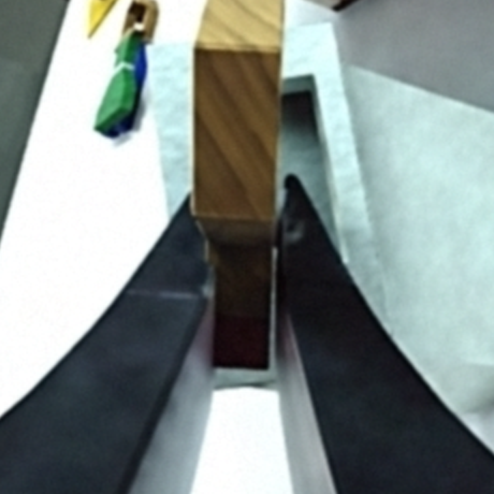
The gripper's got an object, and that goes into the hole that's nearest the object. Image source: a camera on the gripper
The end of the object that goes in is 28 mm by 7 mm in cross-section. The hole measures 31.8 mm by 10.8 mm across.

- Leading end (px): [251, 196]
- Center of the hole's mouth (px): [297, 171]
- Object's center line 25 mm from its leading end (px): [247, 157]
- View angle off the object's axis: 11 deg
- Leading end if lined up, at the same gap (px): [300, 159]
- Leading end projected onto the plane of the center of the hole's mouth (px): [253, 205]
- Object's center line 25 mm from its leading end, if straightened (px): [247, 174]
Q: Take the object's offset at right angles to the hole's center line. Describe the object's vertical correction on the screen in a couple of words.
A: Move it up
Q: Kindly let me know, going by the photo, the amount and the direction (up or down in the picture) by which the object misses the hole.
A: Down, 5.6 mm
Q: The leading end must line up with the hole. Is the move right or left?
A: Right
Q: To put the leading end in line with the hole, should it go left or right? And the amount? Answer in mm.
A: 7.0 mm right
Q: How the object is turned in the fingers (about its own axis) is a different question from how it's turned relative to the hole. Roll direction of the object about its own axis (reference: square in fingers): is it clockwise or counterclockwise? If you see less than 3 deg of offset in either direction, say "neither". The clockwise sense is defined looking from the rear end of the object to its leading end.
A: neither
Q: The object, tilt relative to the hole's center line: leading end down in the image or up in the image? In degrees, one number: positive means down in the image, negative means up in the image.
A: 5
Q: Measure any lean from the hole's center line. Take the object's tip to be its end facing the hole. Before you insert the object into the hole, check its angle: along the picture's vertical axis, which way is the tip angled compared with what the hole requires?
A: Down
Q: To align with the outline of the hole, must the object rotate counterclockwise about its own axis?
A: Yes
